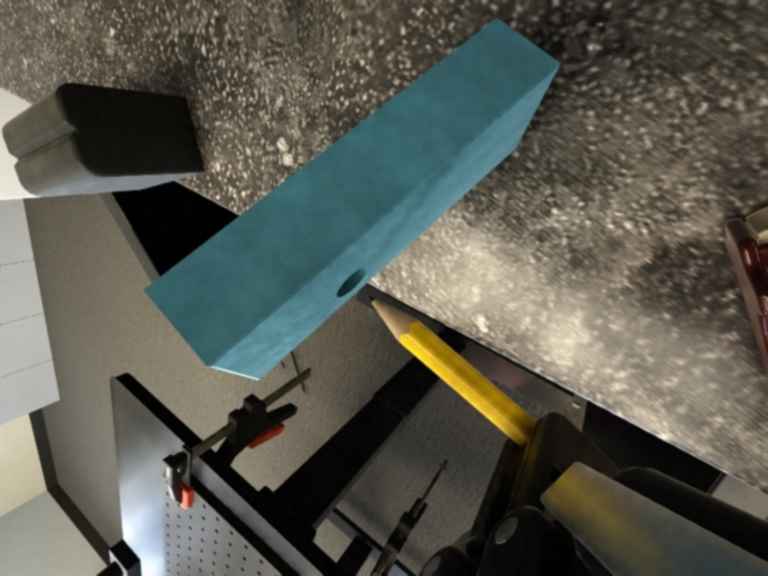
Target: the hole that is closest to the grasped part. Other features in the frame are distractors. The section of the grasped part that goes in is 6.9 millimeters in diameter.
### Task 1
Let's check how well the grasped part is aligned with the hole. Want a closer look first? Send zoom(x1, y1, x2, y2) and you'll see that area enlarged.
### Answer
zoom(280, 200, 450, 370)
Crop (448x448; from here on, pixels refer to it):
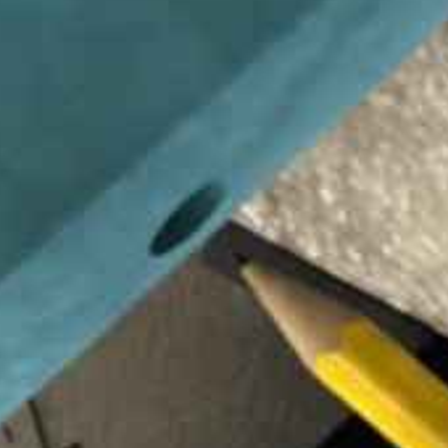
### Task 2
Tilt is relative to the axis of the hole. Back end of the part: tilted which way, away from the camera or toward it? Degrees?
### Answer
Away from the camera, 7.2°
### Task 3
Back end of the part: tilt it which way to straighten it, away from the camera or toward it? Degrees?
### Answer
Toward the camera, 7.2°
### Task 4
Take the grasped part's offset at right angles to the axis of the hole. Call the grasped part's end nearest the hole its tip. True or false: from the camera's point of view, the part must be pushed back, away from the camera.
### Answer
False
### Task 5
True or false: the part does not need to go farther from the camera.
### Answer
True
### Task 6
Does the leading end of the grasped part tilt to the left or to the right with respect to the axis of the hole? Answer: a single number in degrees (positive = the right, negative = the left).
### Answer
-4.5
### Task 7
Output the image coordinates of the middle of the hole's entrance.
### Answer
[191, 216]
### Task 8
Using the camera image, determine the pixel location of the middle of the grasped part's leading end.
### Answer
[230, 250]
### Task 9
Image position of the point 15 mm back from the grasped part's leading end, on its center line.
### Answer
[343, 347]
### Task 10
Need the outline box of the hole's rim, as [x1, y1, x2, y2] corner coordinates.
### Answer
[149, 175, 231, 256]
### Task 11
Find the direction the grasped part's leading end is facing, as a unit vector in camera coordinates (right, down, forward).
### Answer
[-0.76, -0.65, 0.08]
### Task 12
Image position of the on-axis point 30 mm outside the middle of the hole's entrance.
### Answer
[409, 435]
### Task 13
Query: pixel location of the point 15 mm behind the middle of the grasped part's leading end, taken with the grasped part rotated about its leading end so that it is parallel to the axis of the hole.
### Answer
[335, 356]
